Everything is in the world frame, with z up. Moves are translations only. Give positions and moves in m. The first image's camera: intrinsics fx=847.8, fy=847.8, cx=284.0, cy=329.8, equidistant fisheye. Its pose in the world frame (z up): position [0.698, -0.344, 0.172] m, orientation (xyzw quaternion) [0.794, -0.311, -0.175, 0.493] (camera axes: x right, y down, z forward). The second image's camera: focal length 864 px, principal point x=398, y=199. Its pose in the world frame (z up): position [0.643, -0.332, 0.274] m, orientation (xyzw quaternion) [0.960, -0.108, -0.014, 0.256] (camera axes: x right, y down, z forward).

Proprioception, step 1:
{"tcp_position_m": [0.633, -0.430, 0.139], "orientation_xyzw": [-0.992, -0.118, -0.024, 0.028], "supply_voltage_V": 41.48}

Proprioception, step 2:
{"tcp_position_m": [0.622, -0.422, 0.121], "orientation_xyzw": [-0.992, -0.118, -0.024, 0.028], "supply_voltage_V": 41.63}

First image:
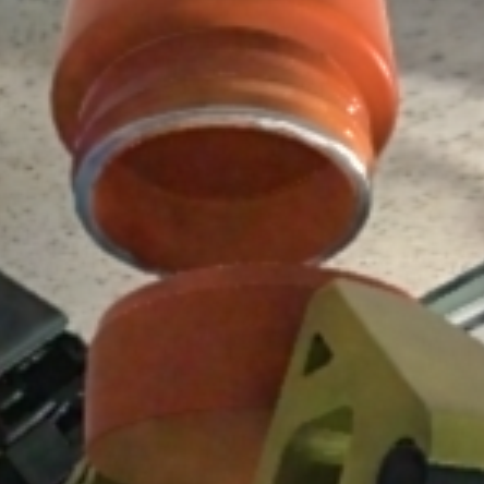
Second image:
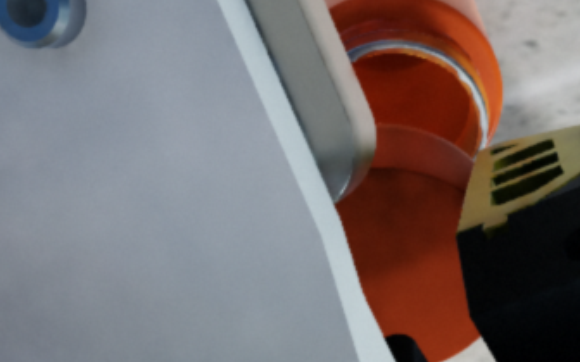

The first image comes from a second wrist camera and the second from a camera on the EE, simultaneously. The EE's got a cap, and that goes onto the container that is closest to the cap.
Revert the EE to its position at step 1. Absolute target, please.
[0.633, -0.430, 0.139]

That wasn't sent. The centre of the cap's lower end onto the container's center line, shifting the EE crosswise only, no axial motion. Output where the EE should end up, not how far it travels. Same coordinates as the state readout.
[0.628, -0.407, 0.121]

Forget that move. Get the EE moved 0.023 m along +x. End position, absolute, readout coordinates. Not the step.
[0.645, -0.422, 0.121]
